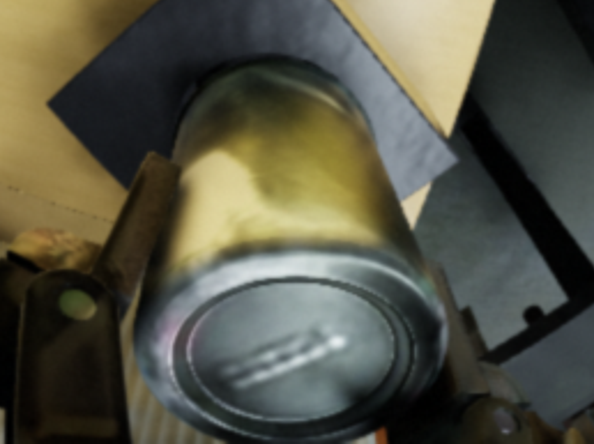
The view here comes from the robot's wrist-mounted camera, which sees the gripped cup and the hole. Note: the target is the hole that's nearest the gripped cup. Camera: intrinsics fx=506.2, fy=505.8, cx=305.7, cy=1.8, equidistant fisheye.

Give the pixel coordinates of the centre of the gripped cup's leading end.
(274, 158)
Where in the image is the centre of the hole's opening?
(271, 147)
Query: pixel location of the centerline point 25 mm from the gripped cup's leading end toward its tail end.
(277, 191)
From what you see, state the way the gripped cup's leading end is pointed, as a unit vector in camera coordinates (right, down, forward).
[-0.09, -0.06, 0.99]
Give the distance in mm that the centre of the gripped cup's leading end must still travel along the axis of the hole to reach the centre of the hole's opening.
8.0 mm
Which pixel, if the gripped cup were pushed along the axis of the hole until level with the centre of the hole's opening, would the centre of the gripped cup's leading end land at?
(276, 146)
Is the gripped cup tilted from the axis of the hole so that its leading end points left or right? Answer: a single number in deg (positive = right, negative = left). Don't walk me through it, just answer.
-3.6
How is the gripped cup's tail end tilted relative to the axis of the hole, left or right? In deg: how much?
right, 3.6 degrees
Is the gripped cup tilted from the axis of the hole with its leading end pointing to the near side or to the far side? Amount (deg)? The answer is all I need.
far side, 9.1 degrees
